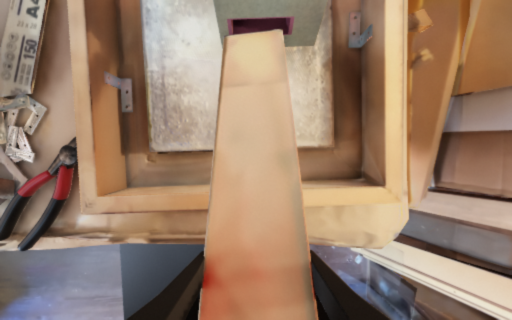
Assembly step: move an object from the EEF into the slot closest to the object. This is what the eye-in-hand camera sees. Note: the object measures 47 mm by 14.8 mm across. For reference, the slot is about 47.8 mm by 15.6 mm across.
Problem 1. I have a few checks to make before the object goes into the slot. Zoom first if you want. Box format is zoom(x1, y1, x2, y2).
zoom(140, 0, 400, 260)
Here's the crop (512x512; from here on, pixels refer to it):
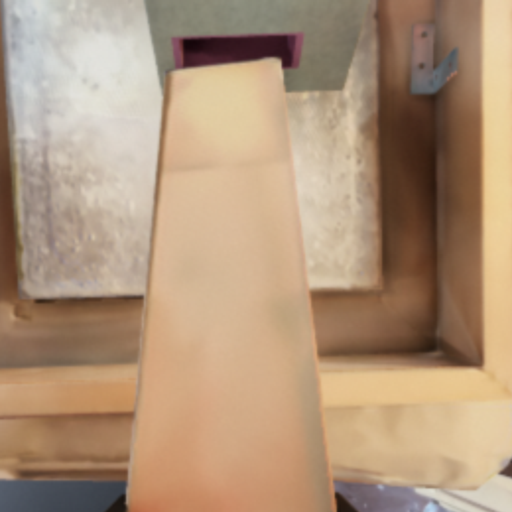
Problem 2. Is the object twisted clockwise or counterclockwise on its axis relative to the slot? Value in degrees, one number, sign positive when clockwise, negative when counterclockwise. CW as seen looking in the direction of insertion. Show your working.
Across its leading end, its midline runs from (168, 86) to (280, 73)
Matched to the slot, that would run from (167, 81) to (280, 78)
So it's rolled about 5° counterclockwise
So: -5
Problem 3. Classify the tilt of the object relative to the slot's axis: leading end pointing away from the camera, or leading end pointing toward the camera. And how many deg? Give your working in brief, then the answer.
If it were straight, the object would be seen about 45° from end-on
It's seen about 30° from end-on
Its tail end leans 45 - 30 = 15° toward the camera, so its leading end points away from the camera
So: away, 15°
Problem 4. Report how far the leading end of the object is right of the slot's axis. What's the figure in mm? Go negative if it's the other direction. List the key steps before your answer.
Leading end at (224, 80), slot at (237, 53)
Gap along the axis ≈ 12.2 mm
Pushed straight in, it lands at (222, 57)
Its miss has a component of 14.9 px left
Scale that way ≈ 2.36 px/mm
Offset = 14.9 / 2.36 = 6.3 mm
So: -6.3
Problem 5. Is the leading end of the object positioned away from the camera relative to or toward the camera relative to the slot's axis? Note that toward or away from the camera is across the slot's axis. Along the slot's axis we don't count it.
away
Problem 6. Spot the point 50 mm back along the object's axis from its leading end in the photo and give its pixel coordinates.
(226, 158)
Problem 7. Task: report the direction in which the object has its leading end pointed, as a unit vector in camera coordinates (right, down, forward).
[-0.03, -0.84, 0.54]
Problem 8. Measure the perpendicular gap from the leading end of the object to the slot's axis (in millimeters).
6.5 mm
